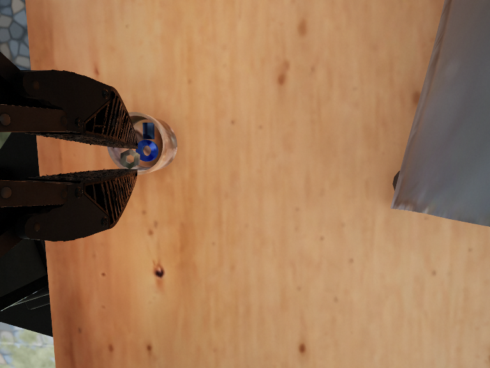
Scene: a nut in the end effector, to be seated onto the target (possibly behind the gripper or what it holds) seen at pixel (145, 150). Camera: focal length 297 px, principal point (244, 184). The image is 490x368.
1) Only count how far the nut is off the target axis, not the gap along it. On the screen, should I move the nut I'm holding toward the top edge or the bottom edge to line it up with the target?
top
